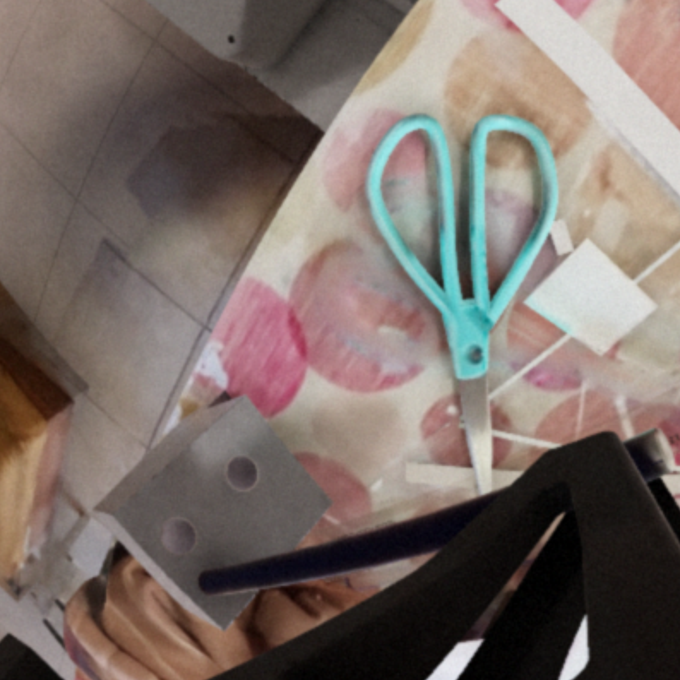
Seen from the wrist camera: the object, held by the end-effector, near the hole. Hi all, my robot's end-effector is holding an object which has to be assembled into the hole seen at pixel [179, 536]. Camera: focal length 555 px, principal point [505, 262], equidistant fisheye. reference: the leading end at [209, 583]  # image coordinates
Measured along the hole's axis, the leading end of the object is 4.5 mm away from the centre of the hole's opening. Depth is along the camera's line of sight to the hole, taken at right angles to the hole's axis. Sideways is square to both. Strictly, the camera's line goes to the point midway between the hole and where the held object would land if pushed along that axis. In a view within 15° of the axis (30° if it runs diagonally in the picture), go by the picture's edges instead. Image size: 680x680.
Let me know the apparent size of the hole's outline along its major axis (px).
37 px
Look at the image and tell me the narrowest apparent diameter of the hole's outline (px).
33 px
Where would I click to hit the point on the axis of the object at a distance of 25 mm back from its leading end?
[256, 574]
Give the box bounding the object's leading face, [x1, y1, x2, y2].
[197, 569, 220, 596]
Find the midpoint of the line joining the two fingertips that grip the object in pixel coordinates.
[600, 463]
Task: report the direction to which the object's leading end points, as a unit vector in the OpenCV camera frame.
[-0.84, 0.46, 0.30]
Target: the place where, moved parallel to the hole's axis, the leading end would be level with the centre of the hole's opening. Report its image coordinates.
[204, 581]
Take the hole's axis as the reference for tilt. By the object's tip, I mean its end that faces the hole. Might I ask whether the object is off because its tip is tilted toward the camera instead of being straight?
Yes
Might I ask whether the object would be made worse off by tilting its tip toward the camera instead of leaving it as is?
Yes
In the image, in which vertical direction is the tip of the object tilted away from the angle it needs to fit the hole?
Down
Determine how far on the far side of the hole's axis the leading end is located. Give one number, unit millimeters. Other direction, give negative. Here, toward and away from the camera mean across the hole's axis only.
11.3
